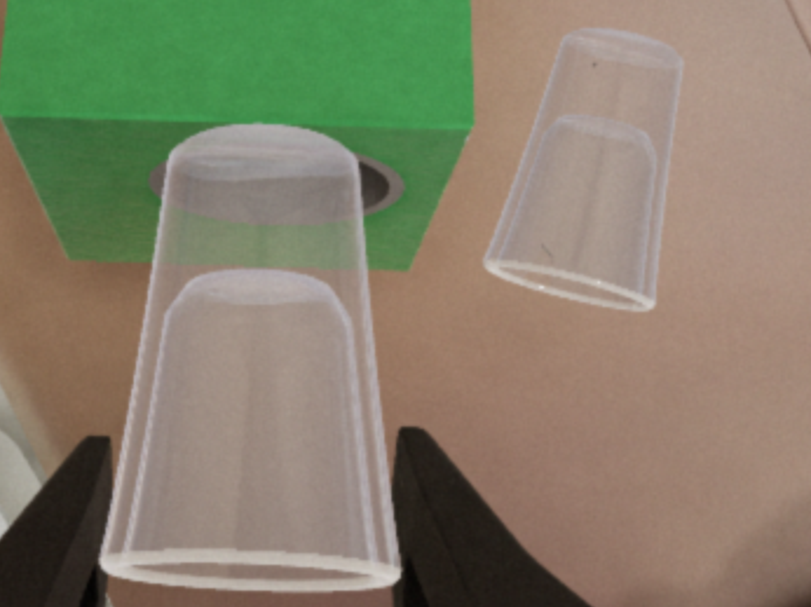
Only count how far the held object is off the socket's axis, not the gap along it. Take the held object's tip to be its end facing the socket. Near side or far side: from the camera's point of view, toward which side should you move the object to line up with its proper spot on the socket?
Far side
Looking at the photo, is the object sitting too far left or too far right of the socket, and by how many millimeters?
Too far left, 2 mm
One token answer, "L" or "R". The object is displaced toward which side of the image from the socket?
L
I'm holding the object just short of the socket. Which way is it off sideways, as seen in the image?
Left.
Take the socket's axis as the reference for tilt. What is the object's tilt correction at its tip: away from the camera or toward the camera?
The tip needs 3° toward the camera.
